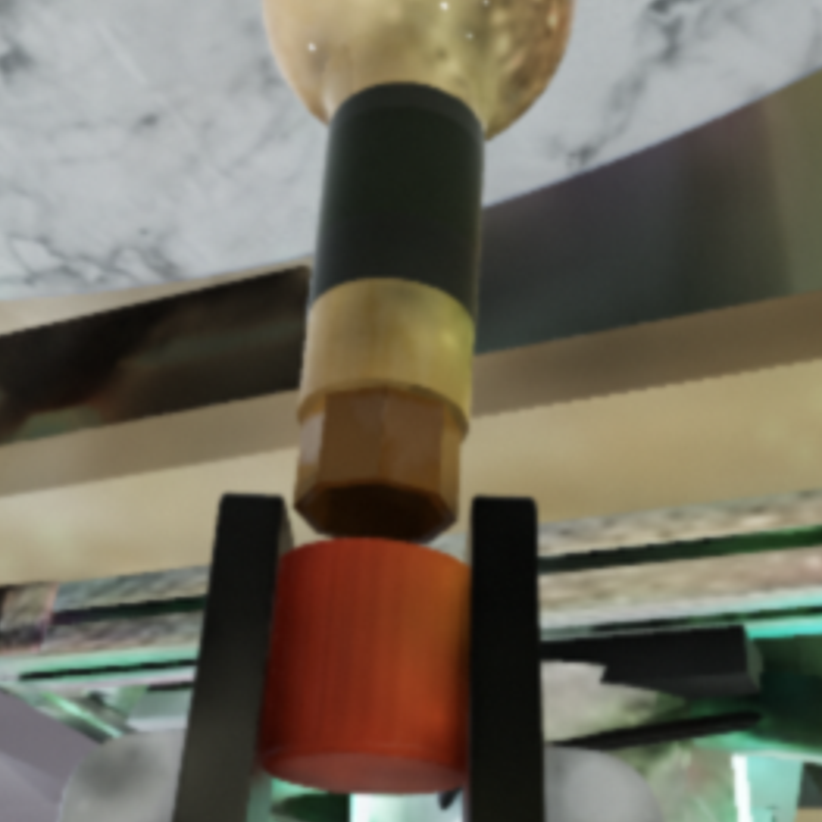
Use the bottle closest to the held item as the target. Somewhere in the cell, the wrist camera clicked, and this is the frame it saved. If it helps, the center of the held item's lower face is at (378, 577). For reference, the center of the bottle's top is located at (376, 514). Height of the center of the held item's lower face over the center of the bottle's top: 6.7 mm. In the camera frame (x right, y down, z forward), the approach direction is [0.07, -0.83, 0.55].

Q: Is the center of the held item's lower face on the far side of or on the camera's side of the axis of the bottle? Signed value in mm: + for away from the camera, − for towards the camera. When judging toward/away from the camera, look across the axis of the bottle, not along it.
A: 2
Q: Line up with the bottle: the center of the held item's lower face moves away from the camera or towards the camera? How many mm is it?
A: towards, 2 mm
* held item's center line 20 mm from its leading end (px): (364, 760)
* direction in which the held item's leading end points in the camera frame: [0.07, -0.85, 0.53]
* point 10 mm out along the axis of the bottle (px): (369, 597)
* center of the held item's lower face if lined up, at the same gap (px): (371, 569)
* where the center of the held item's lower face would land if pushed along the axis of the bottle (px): (382, 523)
